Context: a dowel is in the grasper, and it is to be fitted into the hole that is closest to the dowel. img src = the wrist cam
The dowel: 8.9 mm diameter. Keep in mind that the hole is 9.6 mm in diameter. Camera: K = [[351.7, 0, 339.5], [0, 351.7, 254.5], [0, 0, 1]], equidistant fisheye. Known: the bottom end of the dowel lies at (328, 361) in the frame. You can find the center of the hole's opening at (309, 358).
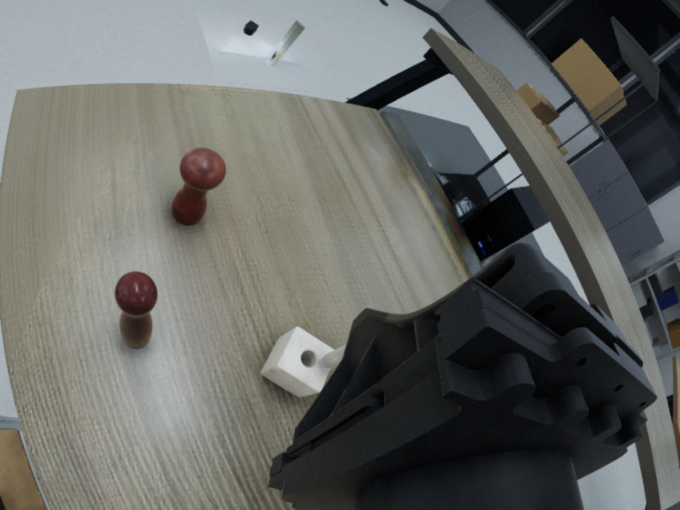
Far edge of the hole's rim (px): (316, 355)
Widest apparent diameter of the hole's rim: 18 px
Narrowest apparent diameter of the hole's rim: 15 px
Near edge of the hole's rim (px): (301, 361)
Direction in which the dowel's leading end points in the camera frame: [-0.48, 0.45, 0.75]
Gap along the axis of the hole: 3 mm
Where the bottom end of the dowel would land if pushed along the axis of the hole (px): (326, 362)
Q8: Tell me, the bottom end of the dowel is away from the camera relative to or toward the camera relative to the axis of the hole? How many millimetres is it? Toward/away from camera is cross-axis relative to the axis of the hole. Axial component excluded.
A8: Away, 9 mm
